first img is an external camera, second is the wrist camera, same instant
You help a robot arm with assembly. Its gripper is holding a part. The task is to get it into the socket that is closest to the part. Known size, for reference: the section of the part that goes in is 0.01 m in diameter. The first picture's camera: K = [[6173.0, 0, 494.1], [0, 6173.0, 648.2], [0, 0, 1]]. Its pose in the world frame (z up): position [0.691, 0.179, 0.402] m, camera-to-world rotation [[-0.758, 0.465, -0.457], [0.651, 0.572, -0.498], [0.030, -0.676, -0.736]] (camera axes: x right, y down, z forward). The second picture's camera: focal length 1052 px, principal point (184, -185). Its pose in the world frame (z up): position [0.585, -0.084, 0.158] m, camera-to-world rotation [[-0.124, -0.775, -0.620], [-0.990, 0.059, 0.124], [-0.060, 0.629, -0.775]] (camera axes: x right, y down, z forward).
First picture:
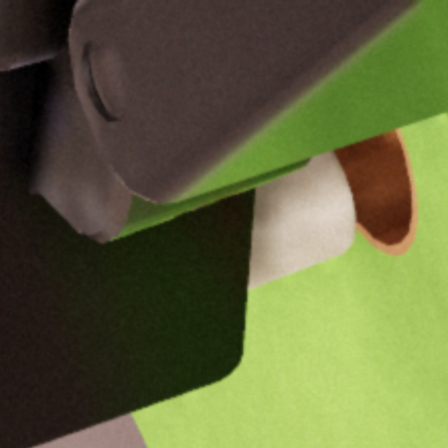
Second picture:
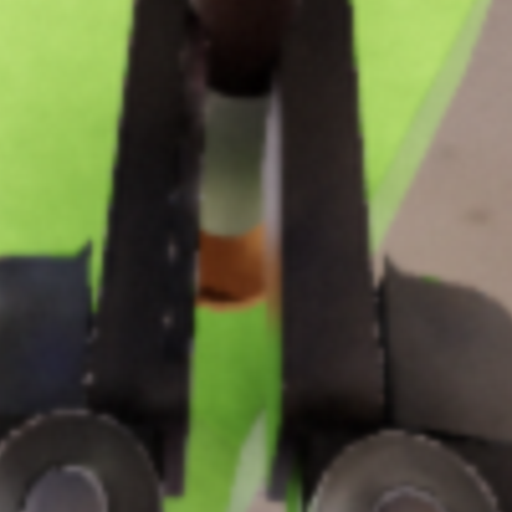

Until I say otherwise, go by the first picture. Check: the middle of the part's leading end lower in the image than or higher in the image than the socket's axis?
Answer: lower

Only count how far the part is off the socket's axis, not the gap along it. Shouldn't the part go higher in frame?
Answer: Yes

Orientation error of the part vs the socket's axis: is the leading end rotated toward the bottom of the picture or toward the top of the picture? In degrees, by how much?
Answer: 0°

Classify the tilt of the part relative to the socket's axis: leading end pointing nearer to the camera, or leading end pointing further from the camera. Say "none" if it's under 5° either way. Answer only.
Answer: none

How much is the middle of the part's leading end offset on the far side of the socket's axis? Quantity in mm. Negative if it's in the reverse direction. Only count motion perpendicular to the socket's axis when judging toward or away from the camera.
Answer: +2

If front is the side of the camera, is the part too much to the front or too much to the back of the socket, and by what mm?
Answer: Too much to the back, 2 mm.
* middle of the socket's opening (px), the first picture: (359, 145)
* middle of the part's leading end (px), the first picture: (325, 186)
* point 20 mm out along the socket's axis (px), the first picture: (114, 236)
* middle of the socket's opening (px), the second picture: (221, 235)
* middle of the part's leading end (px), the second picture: (225, 197)
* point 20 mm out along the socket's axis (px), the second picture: (237, 128)
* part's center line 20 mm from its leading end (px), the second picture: (238, 88)
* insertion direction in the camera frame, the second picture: [-0.06, 0.77, 0.63]
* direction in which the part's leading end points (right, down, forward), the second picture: [-0.04, 0.77, 0.64]
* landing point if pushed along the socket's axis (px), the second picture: (223, 210)
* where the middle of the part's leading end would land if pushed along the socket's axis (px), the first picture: (358, 174)

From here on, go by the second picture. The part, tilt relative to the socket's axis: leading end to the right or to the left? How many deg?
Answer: 1° right

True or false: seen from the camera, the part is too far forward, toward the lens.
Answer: False

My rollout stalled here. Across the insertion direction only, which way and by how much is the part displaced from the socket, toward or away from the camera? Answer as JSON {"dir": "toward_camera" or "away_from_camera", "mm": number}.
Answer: {"dir": "away_from_camera", "mm": 3}
